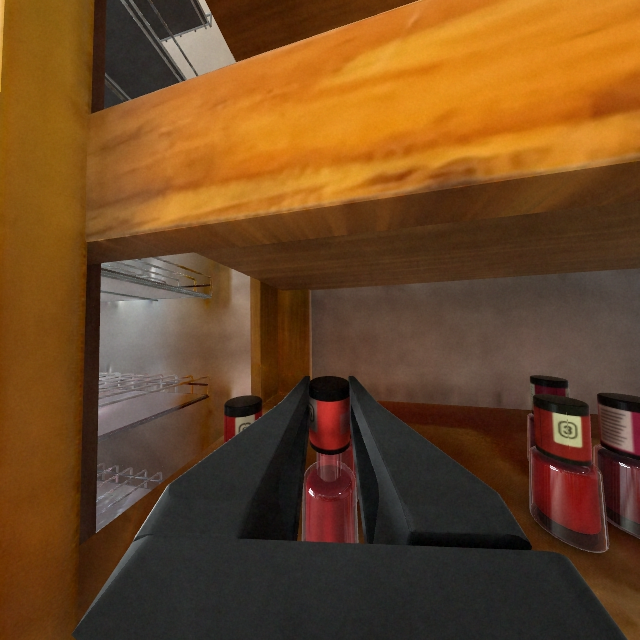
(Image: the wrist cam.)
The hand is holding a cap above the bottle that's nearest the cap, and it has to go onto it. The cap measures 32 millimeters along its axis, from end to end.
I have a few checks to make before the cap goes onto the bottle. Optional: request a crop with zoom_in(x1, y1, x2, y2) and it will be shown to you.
zoom_in(270, 340, 410, 480)
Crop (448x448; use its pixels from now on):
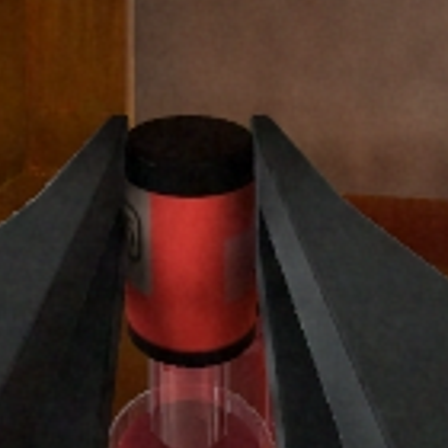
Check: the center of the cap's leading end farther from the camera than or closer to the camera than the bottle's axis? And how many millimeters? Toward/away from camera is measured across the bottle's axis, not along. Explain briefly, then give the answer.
Lower end at [191, 322], bottle at [188, 350]
Gap along the axis ≈ 4.5 mm
Pushed straight on, it lands at [191, 349]
Its miss has a component of 1.1 px farther from the camera
Scale that way ≈ 3.53 px/mm
Offset = 1.1 / 3.53 = 0.3 mm
So: 0.3 mm farther
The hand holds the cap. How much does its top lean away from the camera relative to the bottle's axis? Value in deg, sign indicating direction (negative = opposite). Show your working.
If it were straight, the cap would be seen about 62° from end-on
It's seen about 56° from end-on
Its top leans 62 - 56 = 6° closer to the camera, so its lower end points farther from the camera
So: -6
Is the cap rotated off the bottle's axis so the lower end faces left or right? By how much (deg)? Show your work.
Lower end at [191, 322]
30 mm back along its center line: [189, 145]
If it were straight, that would be at [189, 140]
The difference has a component of 0.1 px right
At about 6.02 px/mm, that's 0.1 / 6.02 = 0.0 mm
Its top leans asin(0.0 / 30) = 0° that way
So: 0°
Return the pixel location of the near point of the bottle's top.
[188, 375]
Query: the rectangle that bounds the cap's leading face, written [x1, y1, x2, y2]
[127, 284, 256, 367]
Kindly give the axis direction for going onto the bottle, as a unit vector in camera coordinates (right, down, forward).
[0.01, 1.00, -0.04]
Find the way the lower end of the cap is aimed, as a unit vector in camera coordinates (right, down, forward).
[0.01, 1.00, 0.06]
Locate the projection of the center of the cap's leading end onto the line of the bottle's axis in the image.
[188, 323]
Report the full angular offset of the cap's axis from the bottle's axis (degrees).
6
